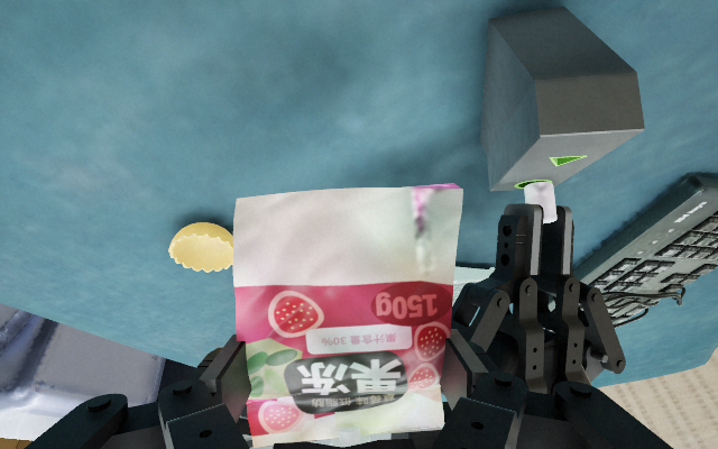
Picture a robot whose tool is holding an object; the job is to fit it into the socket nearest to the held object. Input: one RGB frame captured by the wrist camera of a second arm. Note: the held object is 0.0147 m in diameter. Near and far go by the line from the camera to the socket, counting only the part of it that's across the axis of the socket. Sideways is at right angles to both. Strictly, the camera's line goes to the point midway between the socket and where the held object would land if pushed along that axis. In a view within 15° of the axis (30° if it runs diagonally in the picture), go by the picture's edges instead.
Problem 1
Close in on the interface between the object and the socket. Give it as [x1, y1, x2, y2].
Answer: [490, 120, 610, 240]
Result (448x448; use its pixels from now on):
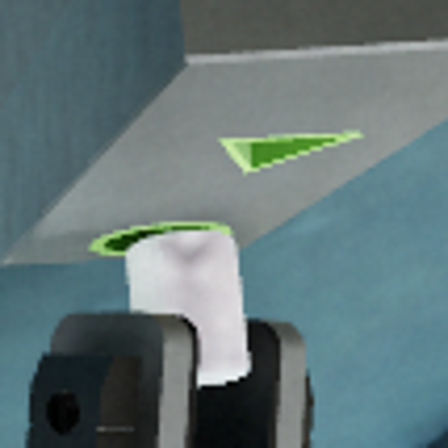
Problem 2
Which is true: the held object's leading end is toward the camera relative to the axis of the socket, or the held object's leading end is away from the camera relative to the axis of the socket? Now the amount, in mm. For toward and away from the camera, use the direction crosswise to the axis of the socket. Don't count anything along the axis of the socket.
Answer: Can't tell exactly from this view: probably between 11.0 mm toward and 1.0 mm away. I'd look again from closer, or from another side.
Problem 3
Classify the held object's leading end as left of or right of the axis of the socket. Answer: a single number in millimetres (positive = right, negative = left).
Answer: 2.7
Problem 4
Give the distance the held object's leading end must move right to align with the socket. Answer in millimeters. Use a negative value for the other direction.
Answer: -2.7
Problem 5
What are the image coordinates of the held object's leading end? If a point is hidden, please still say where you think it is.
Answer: (179, 241)
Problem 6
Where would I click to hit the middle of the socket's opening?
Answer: (159, 239)
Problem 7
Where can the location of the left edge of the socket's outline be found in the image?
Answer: (103, 246)
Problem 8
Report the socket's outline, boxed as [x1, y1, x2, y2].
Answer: [104, 226, 216, 252]
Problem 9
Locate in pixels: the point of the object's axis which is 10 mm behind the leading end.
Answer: (186, 306)
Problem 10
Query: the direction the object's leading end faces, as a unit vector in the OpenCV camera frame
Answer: [-0.02, -0.98, 0.18]
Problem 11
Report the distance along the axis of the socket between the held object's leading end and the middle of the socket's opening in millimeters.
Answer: 1.3 mm
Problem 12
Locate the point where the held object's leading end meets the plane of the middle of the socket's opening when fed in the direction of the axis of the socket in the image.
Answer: (178, 233)
